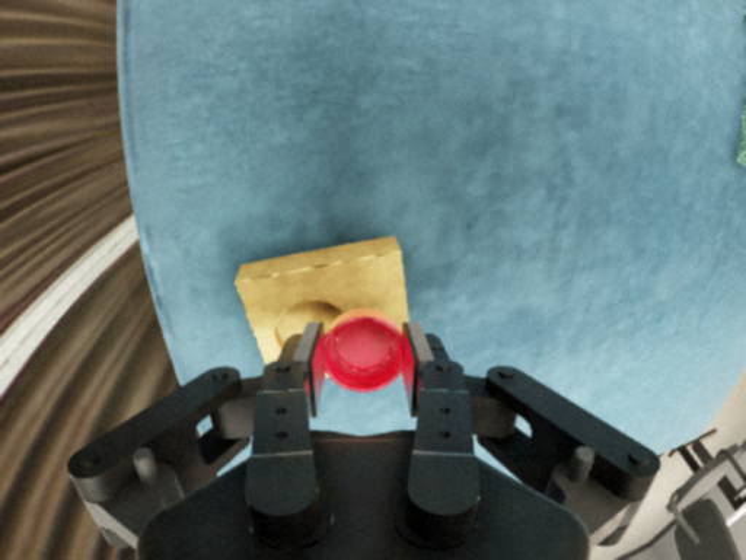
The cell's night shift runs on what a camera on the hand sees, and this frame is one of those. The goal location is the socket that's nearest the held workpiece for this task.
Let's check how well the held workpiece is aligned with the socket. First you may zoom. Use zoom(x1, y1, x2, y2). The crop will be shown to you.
zoom(210, 170, 510, 470)
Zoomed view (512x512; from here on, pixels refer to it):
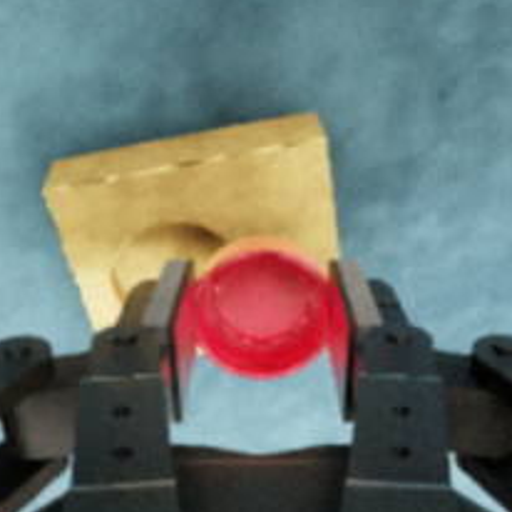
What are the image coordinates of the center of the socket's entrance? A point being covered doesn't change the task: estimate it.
[175, 278]
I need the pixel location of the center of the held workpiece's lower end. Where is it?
[261, 296]
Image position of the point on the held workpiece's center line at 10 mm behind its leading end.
[262, 314]
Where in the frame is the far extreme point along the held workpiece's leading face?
[263, 353]
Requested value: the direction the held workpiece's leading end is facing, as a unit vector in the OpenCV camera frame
[-0.04, -0.27, 0.96]
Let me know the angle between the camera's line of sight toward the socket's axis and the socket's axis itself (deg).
37
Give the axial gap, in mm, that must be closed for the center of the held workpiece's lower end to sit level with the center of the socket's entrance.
19.1 mm
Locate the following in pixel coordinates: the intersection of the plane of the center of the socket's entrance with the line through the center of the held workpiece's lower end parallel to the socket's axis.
[254, 251]
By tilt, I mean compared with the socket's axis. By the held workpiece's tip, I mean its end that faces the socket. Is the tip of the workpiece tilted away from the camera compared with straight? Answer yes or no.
yes
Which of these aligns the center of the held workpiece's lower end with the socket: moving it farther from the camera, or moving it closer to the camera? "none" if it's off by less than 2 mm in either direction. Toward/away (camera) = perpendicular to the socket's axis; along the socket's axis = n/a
Farther
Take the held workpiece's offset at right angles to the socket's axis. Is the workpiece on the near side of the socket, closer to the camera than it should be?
Yes
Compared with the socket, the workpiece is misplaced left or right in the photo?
Right
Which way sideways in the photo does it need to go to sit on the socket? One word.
left
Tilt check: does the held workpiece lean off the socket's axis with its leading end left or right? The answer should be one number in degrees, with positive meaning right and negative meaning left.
5
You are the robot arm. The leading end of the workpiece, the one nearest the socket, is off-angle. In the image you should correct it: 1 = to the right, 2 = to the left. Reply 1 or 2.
2
